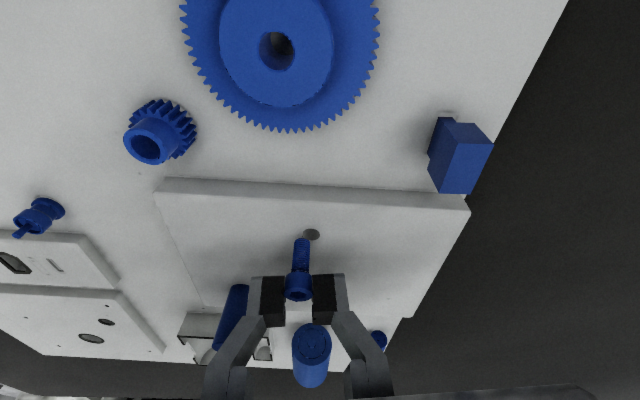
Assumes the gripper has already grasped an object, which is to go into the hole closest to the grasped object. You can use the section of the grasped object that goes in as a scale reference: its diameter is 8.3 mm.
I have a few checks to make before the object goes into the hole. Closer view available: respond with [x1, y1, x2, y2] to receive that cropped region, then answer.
[240, 200, 340, 300]
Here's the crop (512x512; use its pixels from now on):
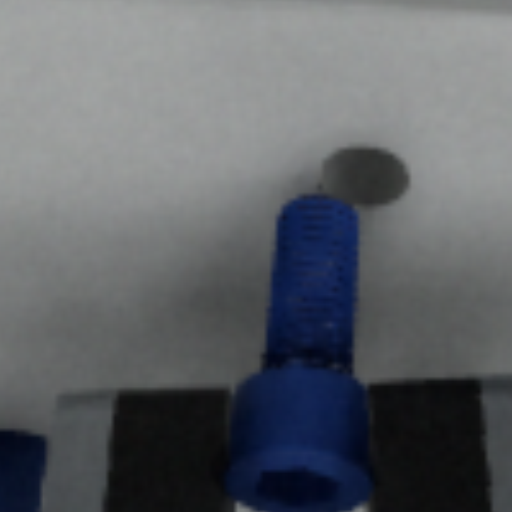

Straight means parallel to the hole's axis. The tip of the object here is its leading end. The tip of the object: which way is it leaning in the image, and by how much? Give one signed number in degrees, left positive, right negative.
1.6°

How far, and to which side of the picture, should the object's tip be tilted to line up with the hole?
1.6° to the right

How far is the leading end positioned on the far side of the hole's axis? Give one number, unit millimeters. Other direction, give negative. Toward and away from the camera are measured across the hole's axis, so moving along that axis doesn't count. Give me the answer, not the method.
3

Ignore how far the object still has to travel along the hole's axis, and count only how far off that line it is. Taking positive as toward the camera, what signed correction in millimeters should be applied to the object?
+3 mm
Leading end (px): (318, 217)
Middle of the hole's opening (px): (364, 178)
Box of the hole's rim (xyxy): [319, 147, 408, 207]
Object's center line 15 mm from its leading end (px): (308, 348)
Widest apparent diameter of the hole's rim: 89 px
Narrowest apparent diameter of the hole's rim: 60 px
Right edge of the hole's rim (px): (408, 182)
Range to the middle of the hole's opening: 13.9 cm
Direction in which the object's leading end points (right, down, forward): [0.01, -0.70, 0.72]

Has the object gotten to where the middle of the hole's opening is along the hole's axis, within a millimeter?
No
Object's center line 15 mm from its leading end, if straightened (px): (304, 342)
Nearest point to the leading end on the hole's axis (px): (361, 204)
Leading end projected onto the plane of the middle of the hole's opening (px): (321, 191)
